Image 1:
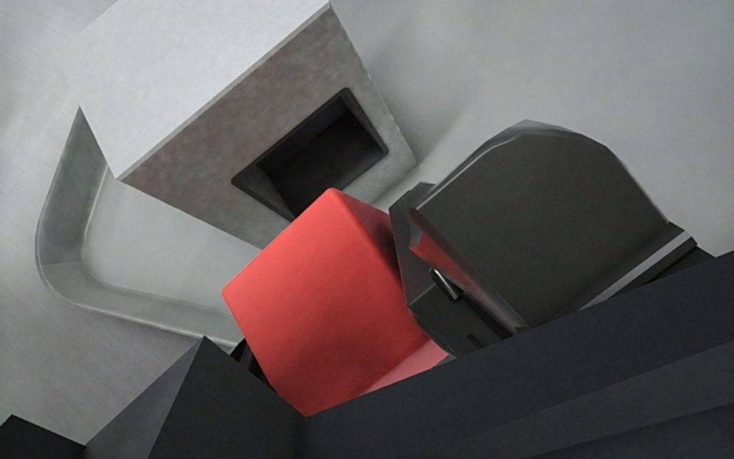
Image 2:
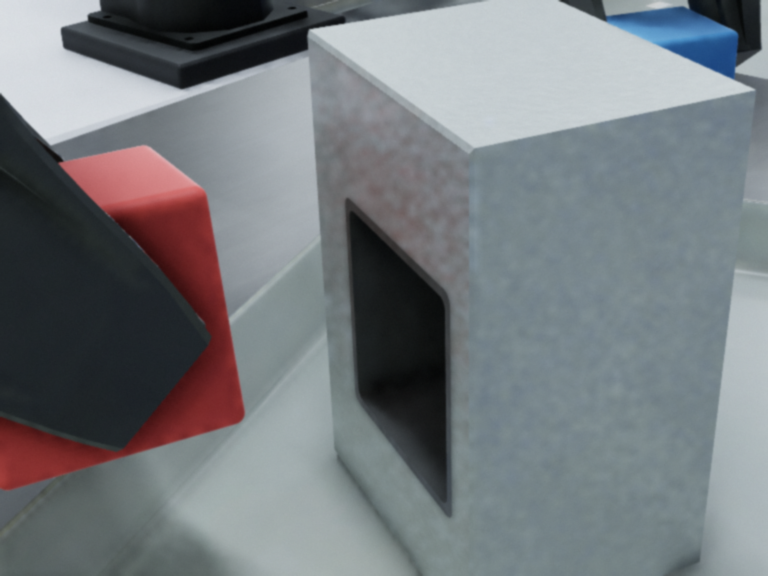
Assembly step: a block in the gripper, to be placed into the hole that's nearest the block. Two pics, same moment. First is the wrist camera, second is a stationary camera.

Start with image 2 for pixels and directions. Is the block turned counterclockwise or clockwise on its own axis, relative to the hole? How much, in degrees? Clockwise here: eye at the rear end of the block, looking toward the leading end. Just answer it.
Counterclockwise, 9.4°
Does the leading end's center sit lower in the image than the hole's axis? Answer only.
No
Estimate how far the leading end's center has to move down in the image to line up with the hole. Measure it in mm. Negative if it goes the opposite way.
19.9
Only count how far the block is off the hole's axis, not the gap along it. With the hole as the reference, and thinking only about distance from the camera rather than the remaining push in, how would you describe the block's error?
Further from the camera than the target
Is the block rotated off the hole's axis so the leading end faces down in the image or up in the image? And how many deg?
Up, 1.0°
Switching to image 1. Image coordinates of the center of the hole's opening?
(318, 165)
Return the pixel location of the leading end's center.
(315, 249)
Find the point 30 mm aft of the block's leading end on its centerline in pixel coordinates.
(382, 350)
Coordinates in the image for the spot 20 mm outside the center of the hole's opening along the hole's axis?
(353, 214)
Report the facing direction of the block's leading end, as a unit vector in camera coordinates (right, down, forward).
[-0.54, -0.74, 0.39]
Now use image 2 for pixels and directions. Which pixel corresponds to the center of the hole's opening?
(396, 353)
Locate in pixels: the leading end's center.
(197, 276)
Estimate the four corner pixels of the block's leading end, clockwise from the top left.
(150, 142), (207, 186), (249, 424), (189, 348)
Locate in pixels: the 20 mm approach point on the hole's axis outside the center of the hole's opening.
(283, 383)
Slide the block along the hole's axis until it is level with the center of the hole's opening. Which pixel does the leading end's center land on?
(365, 238)
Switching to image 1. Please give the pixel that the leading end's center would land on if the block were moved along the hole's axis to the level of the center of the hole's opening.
(261, 167)
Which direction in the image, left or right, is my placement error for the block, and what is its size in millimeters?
Left, 13.6 mm
